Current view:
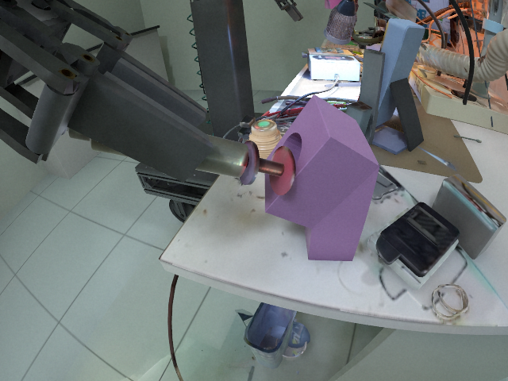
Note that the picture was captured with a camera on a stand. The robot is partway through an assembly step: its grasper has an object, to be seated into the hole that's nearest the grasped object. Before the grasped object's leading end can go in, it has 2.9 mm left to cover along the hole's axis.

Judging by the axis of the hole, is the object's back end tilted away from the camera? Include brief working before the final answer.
If it were straight, the object would be seen about 67° from end-on
It's seen about 60° from end-on
Its back end leans 67 - 60 = 7° towards the camera, so its leading end points away from the camera
So: no
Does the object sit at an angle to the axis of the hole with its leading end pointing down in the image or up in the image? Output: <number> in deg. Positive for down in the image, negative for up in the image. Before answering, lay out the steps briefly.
Leading end at (284, 170)
30 mm back along its center line: (238, 160)
If it were straight, that would be at (239, 151)
The difference has a component of 8.1 px down in the image
At about 1.77 px/mm, that's 8.1 / 1.77 = 4.6 mm
Its back end leans asin(4.6 / 30) = 9° that way, so its leading end points up in the image
So: -9
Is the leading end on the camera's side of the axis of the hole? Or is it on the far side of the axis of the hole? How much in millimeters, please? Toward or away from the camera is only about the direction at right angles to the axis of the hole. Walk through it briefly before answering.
Leading end at (284, 170), hole at (289, 153)
Gap along the axis ≈ 2.9 mm
Pushed straight in, it lands at (288, 172)
Its miss has a component of 6.9 px towards the camera
Scale that way ≈ 0.63 px/mm
Offset = 6.9 / 0.63 = 11.0 mm
So: 11.0 mm to the camera's side
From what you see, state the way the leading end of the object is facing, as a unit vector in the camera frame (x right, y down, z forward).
[0.89, 0.16, 0.42]
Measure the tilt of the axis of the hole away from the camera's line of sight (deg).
68
